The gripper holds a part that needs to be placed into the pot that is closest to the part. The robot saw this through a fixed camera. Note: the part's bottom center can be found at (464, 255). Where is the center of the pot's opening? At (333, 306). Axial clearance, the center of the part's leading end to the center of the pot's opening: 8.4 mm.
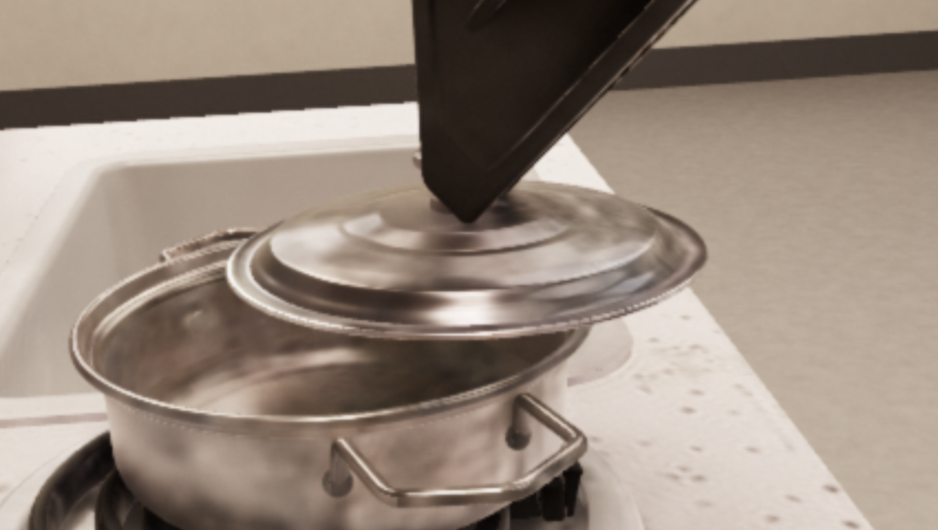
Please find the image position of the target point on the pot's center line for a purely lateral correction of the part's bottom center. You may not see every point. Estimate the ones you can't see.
(330, 265)
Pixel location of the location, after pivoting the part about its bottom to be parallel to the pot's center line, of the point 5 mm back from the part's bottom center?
(463, 230)
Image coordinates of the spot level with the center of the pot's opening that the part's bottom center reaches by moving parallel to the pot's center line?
(466, 295)
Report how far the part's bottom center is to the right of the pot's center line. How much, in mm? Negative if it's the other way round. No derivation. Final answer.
+25.8
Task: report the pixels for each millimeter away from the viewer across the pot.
1.9
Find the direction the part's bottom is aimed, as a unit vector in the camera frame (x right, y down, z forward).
[0.05, 0.96, 0.26]
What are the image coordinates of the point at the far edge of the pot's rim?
(338, 230)
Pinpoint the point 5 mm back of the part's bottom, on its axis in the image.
(463, 230)
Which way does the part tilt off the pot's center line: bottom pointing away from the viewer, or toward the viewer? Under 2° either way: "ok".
ok
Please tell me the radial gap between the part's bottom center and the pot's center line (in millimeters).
25.9 mm
